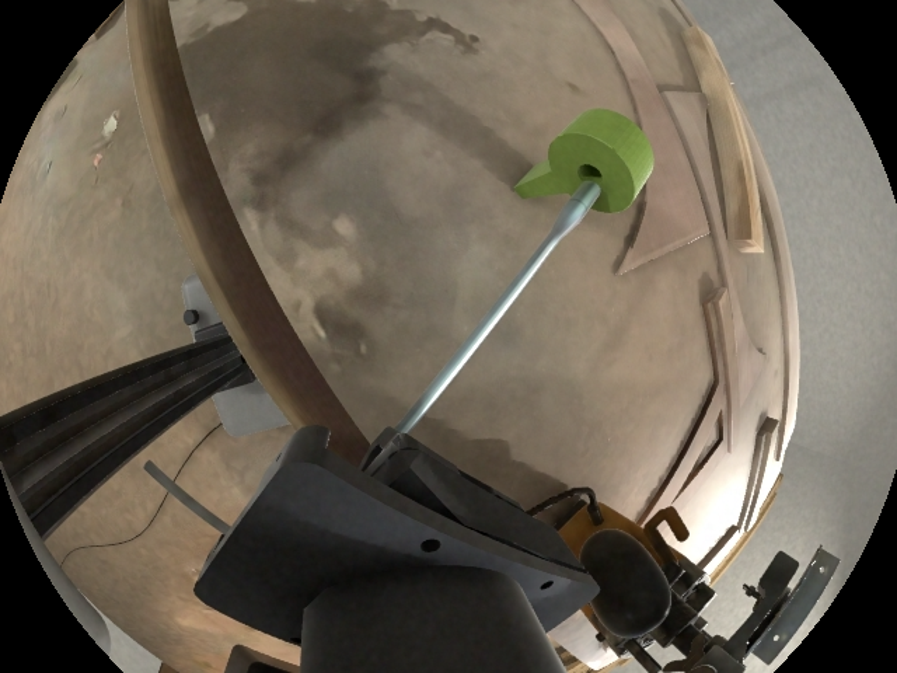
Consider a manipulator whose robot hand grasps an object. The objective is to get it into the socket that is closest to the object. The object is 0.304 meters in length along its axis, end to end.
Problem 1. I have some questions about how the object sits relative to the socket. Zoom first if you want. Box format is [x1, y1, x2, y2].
[510, 140, 660, 290]
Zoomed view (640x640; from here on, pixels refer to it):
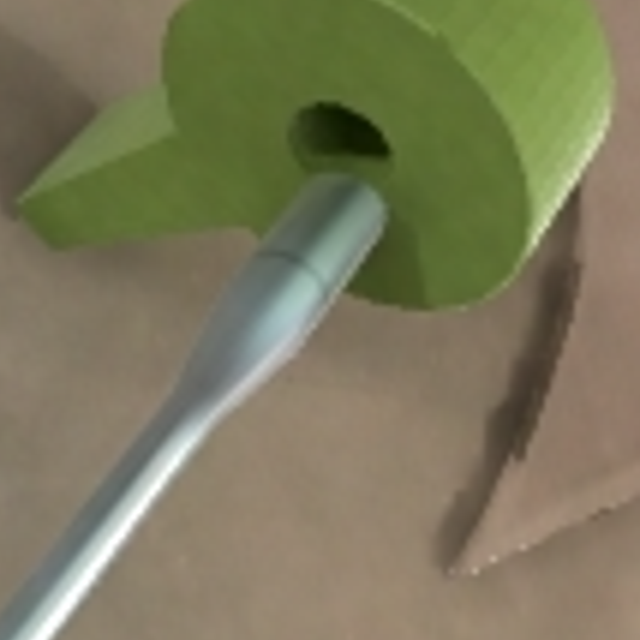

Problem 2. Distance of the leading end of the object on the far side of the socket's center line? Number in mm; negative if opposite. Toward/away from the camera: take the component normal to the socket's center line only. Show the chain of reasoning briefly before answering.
Leading end at [344, 206], socket at [339, 149]
Gap along the axis ≈ 5.4 mm
Pushed straight in, it lands at [360, 186]
Its miss has a component of 15.0 px away from the camera
Scale that way ≈ 4.18 px/mm
Offset = 15.0 / 4.18 = 3.6 mm
Answer: 3.6

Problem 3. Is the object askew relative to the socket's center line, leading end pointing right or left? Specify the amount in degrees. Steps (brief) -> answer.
Leading end at [344, 206]
50 mm back along its center line: [176, 422]
If it were straight, that would be at [173, 423]
The difference has a component of 1.7 px right
At about 7.5 px/mm, that's 1.7 / 7.5 = 0.2 mm
Its back end leans asin(0.2 / 50) = 0° that way
Answer: 0 deg

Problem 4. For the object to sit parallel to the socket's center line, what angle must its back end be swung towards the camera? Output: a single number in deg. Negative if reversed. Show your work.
If it were straight, the object would be seen about 49° from end-on
It's seen about 48° from end-on
Its back end leans 49 - 48 = 1° towards the camera, so its leading end points away from the camera
Answer: -1

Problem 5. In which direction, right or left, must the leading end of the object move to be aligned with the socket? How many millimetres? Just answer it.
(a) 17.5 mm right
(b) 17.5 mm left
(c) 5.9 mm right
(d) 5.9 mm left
d

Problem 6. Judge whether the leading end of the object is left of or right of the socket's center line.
Right
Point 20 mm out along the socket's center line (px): [277, 226]
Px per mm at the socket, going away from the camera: 4.2
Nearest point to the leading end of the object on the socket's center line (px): [323, 169]
